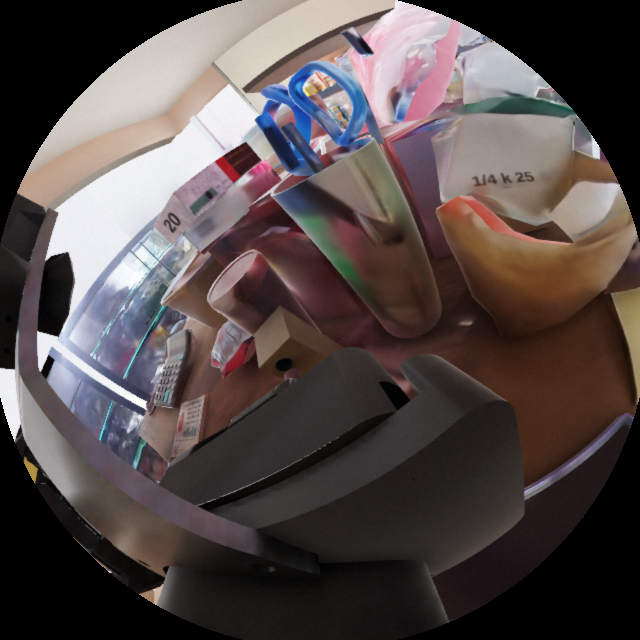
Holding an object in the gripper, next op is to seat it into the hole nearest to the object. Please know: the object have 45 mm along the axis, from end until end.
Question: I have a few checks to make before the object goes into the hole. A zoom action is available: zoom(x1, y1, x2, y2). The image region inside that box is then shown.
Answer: zoom(240, 320, 340, 420)
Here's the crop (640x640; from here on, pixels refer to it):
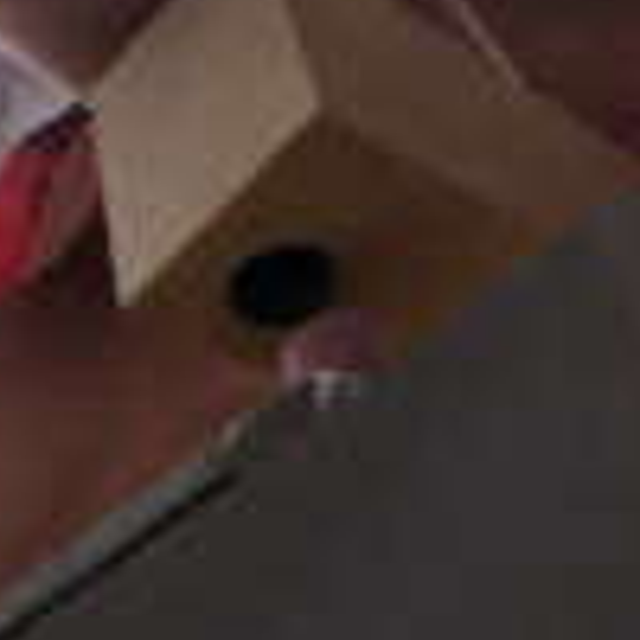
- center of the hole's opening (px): (284, 287)
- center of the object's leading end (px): (329, 344)
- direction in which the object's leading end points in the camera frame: [-0.41, -0.59, 0.69]
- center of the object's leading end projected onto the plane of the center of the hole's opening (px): (313, 289)
